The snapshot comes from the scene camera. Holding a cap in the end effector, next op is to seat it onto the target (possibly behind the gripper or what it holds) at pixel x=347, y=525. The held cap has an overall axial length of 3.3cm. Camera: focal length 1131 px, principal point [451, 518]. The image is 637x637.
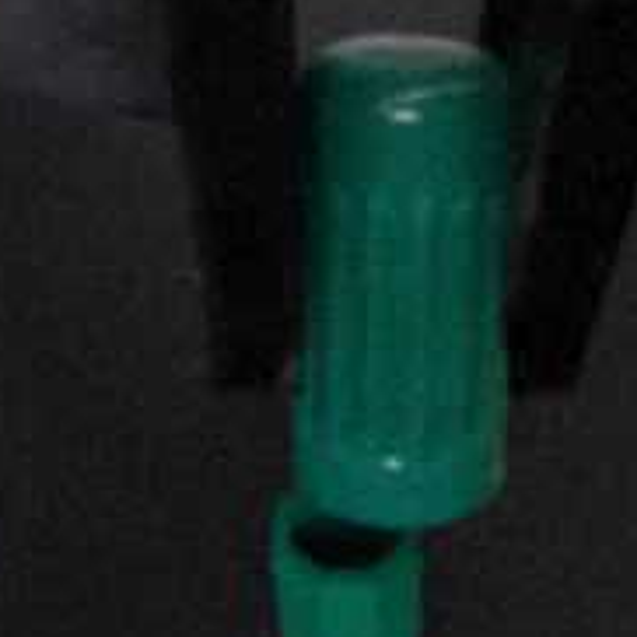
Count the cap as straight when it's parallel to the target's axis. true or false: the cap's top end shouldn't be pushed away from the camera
true
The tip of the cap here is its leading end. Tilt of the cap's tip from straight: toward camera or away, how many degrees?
Toward, 15°
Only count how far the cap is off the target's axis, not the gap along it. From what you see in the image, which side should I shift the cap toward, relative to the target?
The left
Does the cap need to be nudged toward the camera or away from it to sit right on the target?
Toward it
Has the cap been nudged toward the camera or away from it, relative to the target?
Away from it
